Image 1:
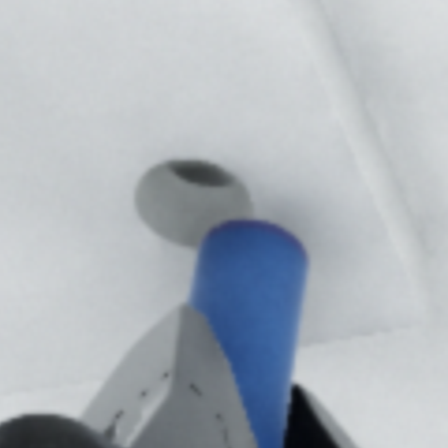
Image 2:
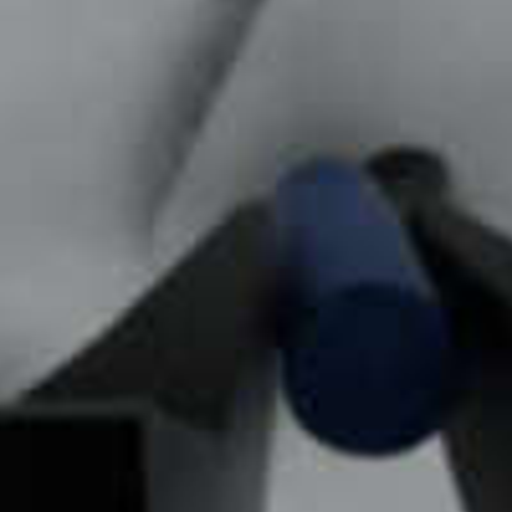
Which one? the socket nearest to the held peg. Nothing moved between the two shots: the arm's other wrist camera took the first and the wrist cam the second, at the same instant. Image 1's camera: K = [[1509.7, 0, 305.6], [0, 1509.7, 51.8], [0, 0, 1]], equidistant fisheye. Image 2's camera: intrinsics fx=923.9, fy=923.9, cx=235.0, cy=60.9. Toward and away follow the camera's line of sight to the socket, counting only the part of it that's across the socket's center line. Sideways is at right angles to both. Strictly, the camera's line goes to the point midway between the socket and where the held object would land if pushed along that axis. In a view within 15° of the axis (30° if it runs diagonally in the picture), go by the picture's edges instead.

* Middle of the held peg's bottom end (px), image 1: x=253, y=258
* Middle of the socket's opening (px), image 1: x=193, y=205
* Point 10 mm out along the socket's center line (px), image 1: x=181, y=254
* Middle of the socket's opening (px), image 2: x=406, y=204
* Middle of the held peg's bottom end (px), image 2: x=326, y=211
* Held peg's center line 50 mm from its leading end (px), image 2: x=381, y=372
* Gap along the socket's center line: 1.9 mm
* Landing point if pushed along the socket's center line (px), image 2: x=325, y=207
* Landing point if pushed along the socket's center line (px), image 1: x=255, y=249

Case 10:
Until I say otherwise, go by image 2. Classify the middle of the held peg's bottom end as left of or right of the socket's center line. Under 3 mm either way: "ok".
Left

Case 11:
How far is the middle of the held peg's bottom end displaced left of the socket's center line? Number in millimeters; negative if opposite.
10.6

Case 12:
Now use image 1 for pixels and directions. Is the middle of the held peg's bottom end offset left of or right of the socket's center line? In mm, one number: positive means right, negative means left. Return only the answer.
9.9

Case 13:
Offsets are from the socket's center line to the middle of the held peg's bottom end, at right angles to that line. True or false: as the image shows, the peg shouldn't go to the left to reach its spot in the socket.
False
